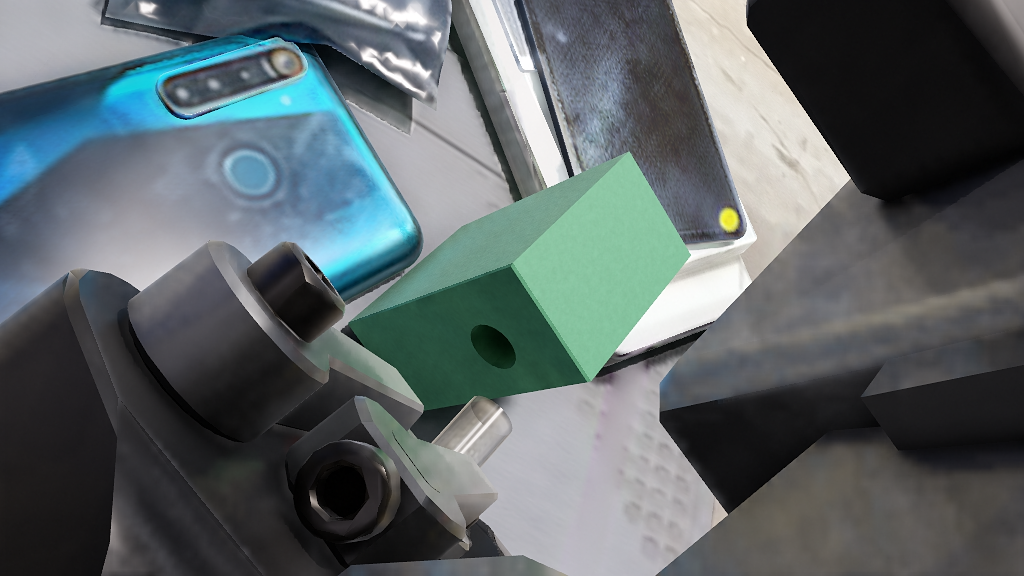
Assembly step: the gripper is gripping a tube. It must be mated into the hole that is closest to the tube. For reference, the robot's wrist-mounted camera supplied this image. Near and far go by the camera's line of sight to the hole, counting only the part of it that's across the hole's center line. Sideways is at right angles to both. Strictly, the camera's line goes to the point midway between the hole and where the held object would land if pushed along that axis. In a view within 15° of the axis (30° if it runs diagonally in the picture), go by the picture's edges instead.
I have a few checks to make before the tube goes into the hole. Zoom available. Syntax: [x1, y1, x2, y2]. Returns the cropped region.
[430, 250, 630, 450]
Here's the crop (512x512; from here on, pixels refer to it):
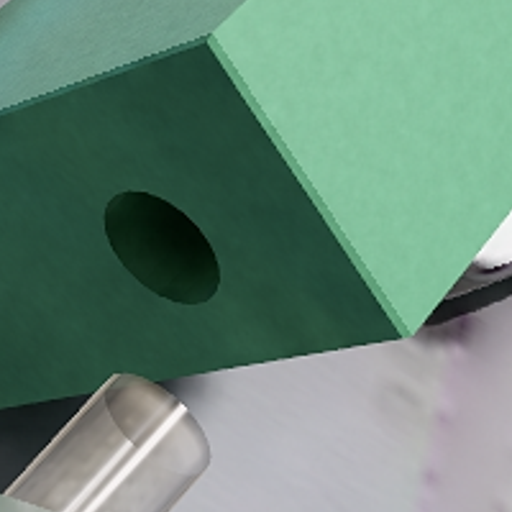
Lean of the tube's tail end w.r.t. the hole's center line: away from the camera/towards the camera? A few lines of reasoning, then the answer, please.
Leading end at (156, 424)
10 mm back along its center line: (80, 509)
If it were straight, that would be at (83, 507)
The difference has a component of 3.2 px away from the camera
At about 6.19 px/mm, that's 3.2 / 6.19 = 0.5 mm
Its tail end leans asin(0.5 / 10) = 3° that way, so its leading end points towards the camera
Answer: away
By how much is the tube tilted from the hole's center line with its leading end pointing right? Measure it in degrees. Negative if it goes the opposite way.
0
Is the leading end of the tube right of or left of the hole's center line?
right
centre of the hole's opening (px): (161, 248)
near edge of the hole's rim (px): (188, 216)
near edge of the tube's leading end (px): (180, 401)
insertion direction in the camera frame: [0.55, -0.55, 0.62]
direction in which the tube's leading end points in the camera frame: [0.58, -0.57, 0.58]
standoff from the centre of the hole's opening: 13.4 mm
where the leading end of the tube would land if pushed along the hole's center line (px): (246, 322)
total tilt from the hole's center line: 3°
